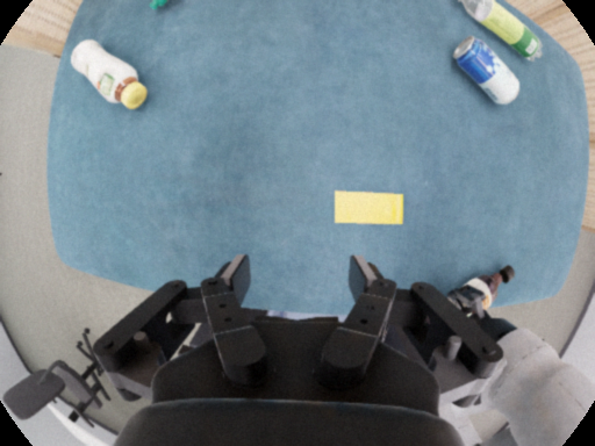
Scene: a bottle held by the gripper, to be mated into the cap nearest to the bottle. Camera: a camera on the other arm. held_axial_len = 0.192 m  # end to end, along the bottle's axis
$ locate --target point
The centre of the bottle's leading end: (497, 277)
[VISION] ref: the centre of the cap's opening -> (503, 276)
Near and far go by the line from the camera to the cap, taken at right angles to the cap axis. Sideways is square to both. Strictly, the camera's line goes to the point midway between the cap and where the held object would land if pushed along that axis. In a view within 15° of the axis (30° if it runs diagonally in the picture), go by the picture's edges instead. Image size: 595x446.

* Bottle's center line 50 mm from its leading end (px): (482, 291)
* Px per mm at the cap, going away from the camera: 0.3
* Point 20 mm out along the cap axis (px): (497, 281)
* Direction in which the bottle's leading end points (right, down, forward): [0.91, -0.41, 0.06]
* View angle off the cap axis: 57°
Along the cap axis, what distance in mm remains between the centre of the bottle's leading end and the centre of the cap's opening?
Unclear from this far: roughly 0 to 50 mm. A closer look would settle it.
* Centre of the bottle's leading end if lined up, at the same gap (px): (499, 279)
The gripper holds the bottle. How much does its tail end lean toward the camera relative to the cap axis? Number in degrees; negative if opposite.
8
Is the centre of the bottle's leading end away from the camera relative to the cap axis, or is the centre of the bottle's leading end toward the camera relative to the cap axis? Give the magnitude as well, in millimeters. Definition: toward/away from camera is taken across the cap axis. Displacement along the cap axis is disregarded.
Can't tell exactly from this view: somewhere between 6.0 mm toward and 12.0 mm away. I'd look again from closer, or from another side.
